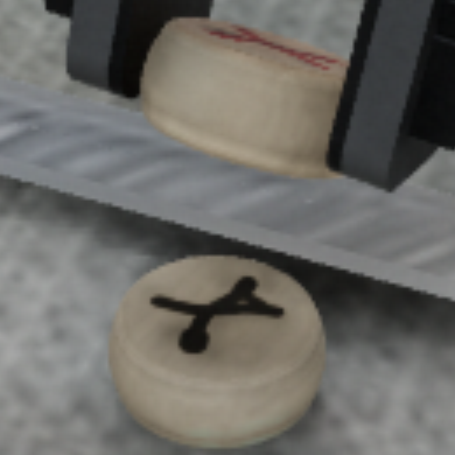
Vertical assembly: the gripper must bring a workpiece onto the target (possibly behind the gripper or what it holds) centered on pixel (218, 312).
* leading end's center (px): (245, 146)
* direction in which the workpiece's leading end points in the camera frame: [-0.27, 0.94, 0.22]
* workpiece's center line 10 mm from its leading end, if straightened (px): (248, 68)

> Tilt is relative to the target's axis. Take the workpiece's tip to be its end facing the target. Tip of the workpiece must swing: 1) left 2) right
2

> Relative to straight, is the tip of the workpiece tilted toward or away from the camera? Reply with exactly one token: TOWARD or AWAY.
TOWARD

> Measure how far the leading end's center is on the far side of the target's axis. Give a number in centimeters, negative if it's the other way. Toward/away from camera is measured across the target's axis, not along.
-0.13

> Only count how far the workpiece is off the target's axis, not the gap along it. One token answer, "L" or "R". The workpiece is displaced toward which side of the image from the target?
R
